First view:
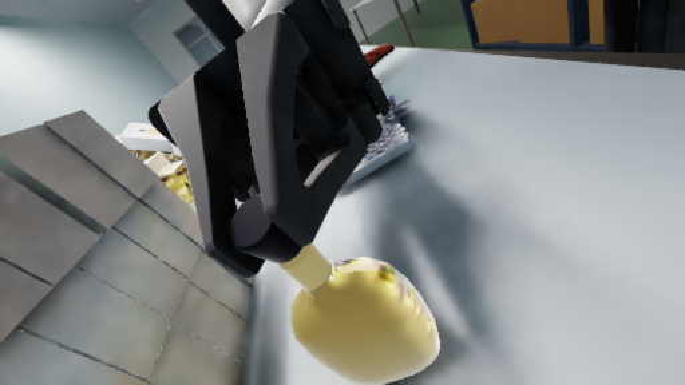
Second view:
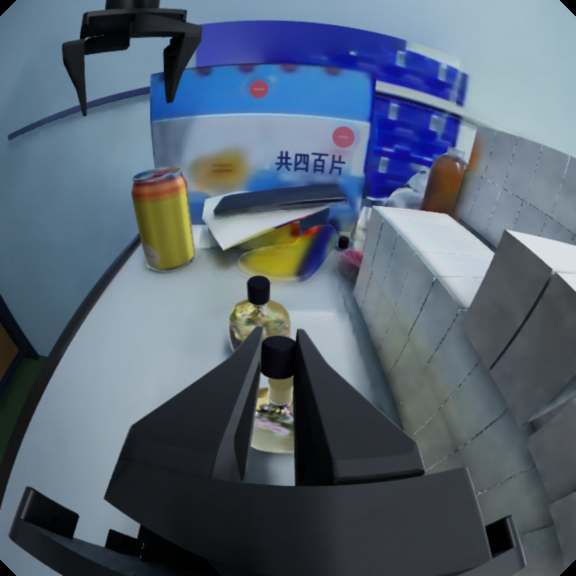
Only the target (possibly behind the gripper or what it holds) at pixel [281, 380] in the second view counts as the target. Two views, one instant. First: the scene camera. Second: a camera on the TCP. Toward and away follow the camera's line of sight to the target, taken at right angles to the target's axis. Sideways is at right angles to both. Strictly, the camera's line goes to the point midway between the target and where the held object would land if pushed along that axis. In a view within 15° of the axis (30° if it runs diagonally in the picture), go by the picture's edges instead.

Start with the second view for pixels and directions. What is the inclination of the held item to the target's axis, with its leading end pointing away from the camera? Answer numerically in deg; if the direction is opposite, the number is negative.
-24
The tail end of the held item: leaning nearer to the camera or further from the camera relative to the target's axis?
Further
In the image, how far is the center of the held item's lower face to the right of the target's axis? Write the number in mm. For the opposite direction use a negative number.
-1.7
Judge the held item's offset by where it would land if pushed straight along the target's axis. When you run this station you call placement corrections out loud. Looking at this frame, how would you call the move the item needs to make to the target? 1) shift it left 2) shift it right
2
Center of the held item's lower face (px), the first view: (285, 237)
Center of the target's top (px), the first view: (294, 252)
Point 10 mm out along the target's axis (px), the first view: (273, 231)
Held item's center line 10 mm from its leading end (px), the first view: (262, 225)
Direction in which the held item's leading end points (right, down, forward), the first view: [0.43, 0.42, 0.80]
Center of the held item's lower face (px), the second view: (277, 371)
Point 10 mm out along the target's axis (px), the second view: (281, 367)
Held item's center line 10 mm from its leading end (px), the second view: (279, 350)
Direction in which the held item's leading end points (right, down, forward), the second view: [-0.07, 0.97, 0.22]
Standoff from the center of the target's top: 6.7 mm
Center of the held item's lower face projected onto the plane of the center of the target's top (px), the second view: (277, 379)
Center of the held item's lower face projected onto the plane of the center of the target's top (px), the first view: (299, 251)
